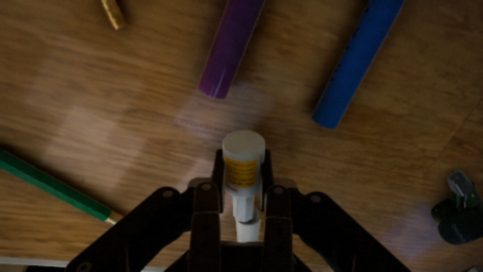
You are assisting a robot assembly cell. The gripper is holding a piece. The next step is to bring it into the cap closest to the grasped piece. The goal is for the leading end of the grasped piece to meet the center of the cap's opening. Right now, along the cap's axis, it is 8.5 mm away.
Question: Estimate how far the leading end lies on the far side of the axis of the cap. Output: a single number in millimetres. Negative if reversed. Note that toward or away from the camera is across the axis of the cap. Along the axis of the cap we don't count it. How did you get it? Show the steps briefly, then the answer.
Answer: Leading end at (243, 213), cap at (248, 215)
Gap along the axis ≈ 8.5 mm
Pushed straight in, it lands at (243, 222)
Its miss has a component of 7.1 px to the near side
Scale that way ≈ 1.01 px/mm
Offset = 7.1 / 1.01 = 7.0 mm
Answer: -7.0
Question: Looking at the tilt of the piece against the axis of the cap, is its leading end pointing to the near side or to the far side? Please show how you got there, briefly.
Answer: Leading end at (243, 213)
50 mm back along its center line: (243, 160)
If it were straight, that would be at (243, 156)
The difference has a component of 3.7 px to the near side
At about 0.92 px/mm, that's 3.7 / 0.92 = 4.0 mm
Its rear end leans asin(4.0 / 50) = 5° that way, so its leading end points to the far side
Answer: far side
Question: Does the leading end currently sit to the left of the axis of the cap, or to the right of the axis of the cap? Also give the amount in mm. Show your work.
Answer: Leading end at (243, 213), cap at (248, 215)
Gap along the axis ≈ 8.5 mm
Pushed straight in, it lands at (243, 222)
Its miss has a component of 4.7 px left
Scale that way ≈ 1.35 px/mm
Offset = 4.7 / 1.35 = 3.5 mm
Answer: left, 3.5 mm
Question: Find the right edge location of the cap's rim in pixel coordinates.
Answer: (259, 215)
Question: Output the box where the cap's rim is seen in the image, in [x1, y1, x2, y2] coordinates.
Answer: [237, 207, 259, 223]
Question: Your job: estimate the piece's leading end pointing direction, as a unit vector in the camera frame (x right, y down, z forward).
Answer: [0.00, 0.81, 0.58]
